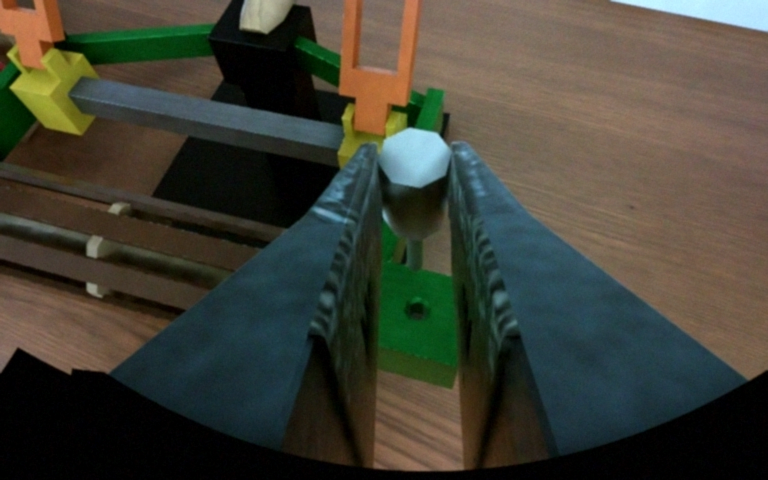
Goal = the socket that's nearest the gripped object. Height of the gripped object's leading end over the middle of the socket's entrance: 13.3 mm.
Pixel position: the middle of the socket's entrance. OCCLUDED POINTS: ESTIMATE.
(417, 309)
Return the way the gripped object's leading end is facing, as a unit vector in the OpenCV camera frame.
[0.06, 0.47, 0.88]
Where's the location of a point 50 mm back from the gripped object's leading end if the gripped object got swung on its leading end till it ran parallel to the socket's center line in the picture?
(417, 162)
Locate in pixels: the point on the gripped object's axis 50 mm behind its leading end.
(414, 168)
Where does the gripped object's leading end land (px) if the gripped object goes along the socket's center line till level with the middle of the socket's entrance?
(415, 288)
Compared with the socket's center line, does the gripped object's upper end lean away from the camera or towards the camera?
Towards
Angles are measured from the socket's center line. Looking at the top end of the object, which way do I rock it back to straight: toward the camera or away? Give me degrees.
Away from the camera, 1.7°
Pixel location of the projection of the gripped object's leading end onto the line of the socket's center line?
(418, 292)
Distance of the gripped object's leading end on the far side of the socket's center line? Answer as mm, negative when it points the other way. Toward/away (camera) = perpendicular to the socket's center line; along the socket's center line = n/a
7.1
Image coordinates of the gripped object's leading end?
(415, 269)
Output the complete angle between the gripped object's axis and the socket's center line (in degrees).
1.8°
